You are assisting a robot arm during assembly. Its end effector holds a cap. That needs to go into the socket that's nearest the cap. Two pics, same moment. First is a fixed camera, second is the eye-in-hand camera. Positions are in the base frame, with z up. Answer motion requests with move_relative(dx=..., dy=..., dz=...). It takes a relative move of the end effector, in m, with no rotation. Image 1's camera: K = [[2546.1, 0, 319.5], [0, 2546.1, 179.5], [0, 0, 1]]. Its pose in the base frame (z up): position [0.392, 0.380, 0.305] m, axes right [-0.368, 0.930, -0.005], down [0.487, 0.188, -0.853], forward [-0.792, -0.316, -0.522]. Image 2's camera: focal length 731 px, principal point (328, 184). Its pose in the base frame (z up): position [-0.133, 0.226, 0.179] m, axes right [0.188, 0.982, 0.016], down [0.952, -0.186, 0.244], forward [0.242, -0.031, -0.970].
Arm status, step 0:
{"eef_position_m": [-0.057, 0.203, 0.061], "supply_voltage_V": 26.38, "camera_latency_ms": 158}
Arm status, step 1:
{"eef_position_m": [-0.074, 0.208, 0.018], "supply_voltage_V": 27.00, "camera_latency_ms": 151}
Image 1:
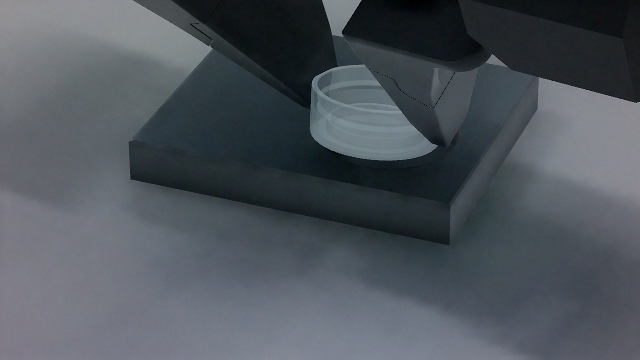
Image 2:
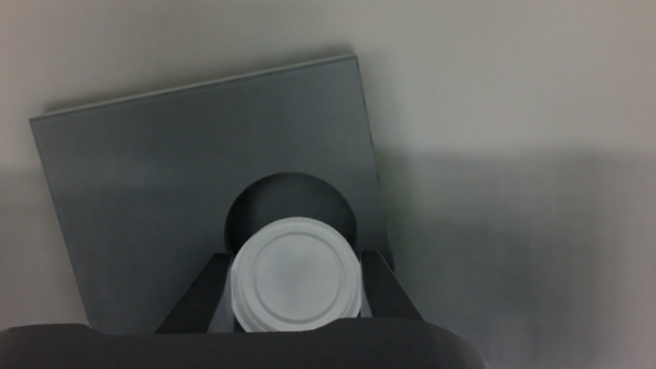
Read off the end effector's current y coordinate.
0.208 m
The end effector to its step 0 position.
move_relative(dx=0.017, dy=-0.005, dz=0.043)
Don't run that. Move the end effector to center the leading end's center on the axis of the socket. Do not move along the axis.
move_relative(dx=-0.009, dy=0.000, dz=0.000)
